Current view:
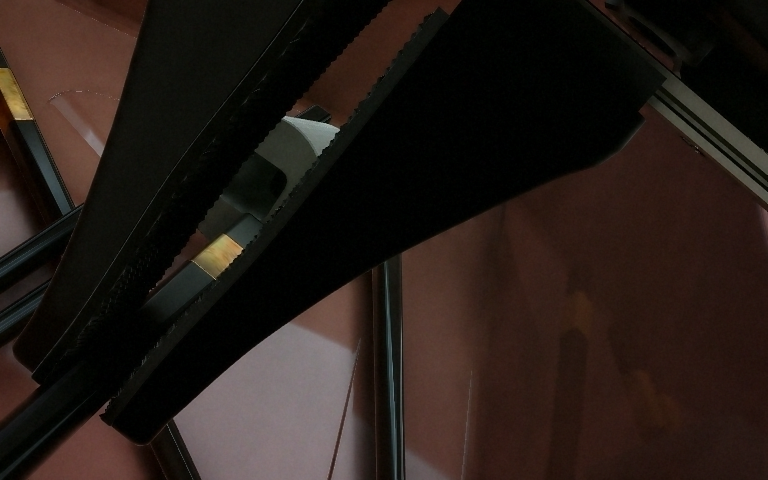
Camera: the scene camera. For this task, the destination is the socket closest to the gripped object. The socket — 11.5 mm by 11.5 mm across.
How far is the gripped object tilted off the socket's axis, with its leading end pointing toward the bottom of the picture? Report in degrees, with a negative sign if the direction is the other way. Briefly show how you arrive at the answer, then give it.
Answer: Leading end at (250, 233)
50 mm back along its center line: (167, 309)
If it were straight, that would be at (152, 252)
The difference has a component of 58.8 px toward the bottom of the picture
At about 6.59 px/mm, that's 58.8 / 6.59 = 8.9 mm
Its rear end leans asin(8.9 / 50) = 10° that way, so its leading end points toward the top of the picture
Final answer: -10
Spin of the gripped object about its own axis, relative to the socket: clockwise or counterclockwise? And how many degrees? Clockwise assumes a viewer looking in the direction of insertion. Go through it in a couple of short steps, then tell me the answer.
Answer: Across its leading end, its midline runs from (236, 221) to (263, 244)
Matched to the socket, that would run from (235, 223) to (265, 243)
So it's rolled about 6° clockwise
Final answer: Clockwise, 6°
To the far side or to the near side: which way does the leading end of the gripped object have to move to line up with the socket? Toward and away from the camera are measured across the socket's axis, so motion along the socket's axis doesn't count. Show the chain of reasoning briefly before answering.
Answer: Leading end at (250, 233), socket at (252, 185)
Gap along the axis ≈ 0.7 mm
Pushed straight in, it lands at (251, 233)
Its miss has a component of 7.3 px to the far side
Scale that way ≈ 4.92 px/mm
Offset = 7.3 / 4.92 = 1.5 mm
Final answer: Near side
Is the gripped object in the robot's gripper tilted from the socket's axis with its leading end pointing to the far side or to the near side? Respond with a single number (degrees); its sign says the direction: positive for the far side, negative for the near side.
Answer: 1
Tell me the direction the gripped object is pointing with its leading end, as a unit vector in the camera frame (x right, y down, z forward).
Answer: [0.14, -0.24, 0.96]
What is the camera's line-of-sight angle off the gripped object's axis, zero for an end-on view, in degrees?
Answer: 20°
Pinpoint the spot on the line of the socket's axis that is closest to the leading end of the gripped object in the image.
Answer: (251, 185)
